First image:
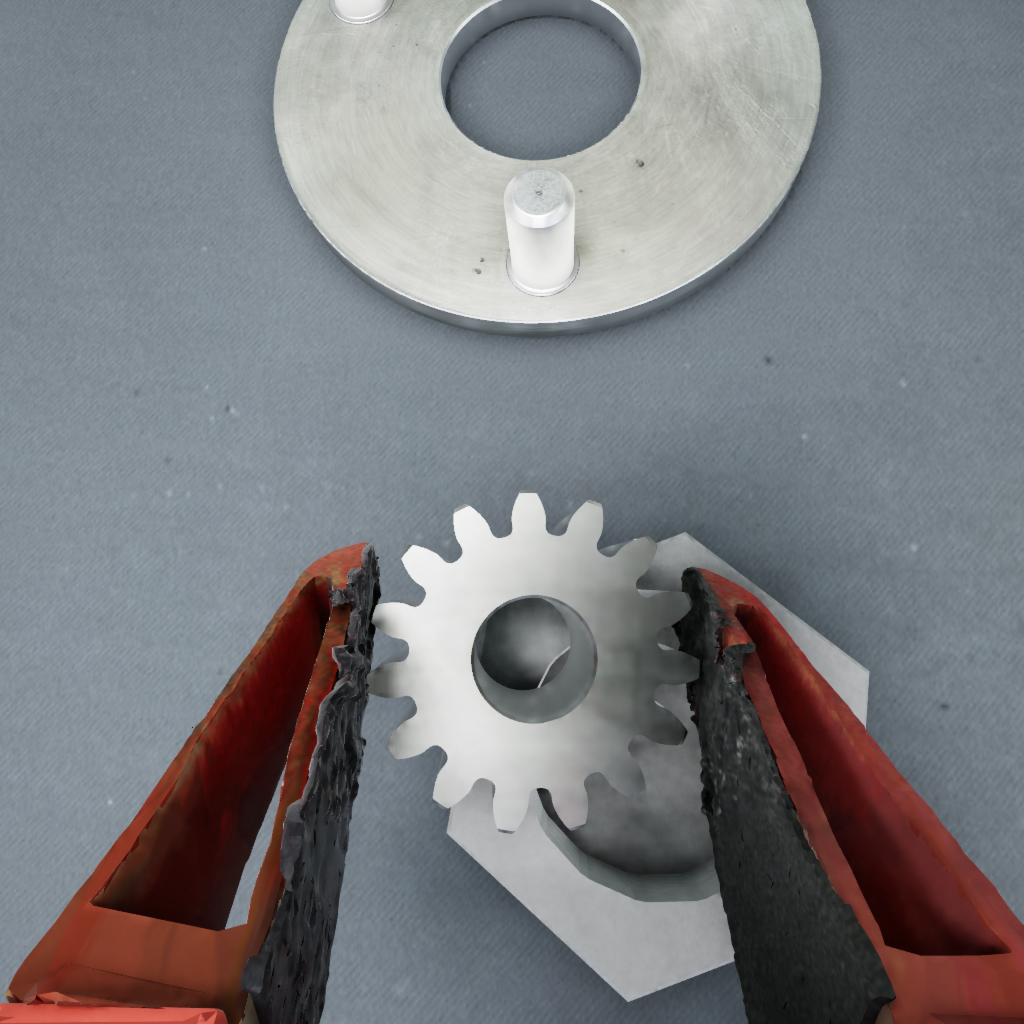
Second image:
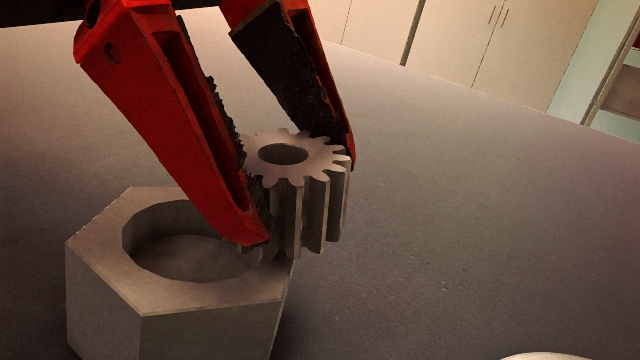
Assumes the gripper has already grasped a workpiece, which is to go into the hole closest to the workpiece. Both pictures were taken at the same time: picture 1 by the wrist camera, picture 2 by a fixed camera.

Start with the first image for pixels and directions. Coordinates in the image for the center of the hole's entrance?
[659, 752]
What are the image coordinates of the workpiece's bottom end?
[523, 641]
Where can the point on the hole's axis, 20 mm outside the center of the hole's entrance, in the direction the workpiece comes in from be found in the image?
[678, 769]
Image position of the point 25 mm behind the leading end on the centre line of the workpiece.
[534, 658]
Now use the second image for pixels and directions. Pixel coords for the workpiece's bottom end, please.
[281, 221]
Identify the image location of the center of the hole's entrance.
[197, 235]
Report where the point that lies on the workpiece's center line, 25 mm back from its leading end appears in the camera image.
[283, 154]
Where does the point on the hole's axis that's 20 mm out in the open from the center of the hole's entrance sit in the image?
[204, 179]
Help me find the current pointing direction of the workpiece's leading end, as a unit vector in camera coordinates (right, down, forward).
[-0.07, 0.88, 0.48]
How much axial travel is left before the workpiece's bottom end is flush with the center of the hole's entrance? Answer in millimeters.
4.2 mm
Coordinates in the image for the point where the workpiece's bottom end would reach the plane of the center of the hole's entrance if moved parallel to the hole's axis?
[278, 231]
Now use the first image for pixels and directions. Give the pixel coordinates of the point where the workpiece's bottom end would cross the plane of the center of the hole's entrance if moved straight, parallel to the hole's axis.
[524, 642]
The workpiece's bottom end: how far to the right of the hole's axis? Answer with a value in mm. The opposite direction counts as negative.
-21.3
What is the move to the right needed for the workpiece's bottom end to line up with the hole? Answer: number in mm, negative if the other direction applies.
21.3
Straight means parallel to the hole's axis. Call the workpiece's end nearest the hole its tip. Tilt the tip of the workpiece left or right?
Right
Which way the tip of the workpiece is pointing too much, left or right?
It points too much to the left.
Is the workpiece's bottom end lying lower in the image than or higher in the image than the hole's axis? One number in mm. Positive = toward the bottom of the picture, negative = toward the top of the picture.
-17.1
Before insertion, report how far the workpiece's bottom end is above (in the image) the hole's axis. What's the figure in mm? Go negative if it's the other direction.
17.1
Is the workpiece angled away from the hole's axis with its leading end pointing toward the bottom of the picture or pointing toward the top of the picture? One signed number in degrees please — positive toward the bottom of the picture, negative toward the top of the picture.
-7.1
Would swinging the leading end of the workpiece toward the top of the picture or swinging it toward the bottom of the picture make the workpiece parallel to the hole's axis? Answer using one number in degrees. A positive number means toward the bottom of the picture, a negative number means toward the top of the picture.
7.1
